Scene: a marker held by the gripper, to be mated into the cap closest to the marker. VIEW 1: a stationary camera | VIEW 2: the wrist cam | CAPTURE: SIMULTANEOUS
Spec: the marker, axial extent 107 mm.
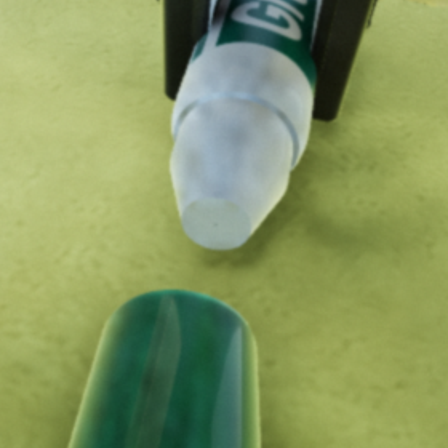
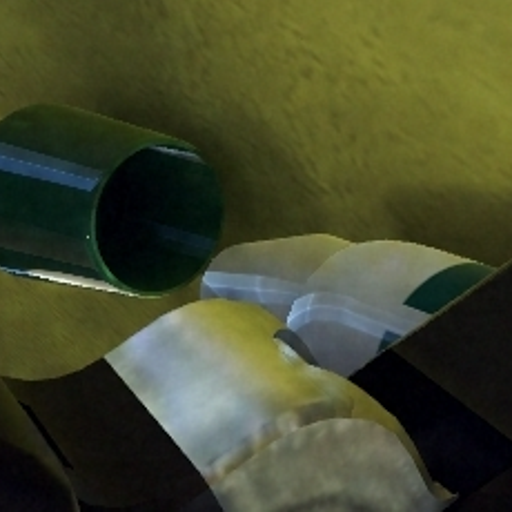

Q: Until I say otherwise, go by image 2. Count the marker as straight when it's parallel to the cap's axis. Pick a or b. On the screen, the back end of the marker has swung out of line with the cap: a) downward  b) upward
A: a
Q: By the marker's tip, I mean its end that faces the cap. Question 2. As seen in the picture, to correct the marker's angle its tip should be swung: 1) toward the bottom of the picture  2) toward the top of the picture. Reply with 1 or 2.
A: 1
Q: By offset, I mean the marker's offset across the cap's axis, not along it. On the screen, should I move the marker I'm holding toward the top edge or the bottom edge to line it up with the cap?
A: top
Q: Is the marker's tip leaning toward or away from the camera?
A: It's leaning toward the camera.
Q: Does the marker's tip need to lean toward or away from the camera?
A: It needs to lean away from the camera.
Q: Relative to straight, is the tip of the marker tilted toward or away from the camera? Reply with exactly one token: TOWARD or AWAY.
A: TOWARD
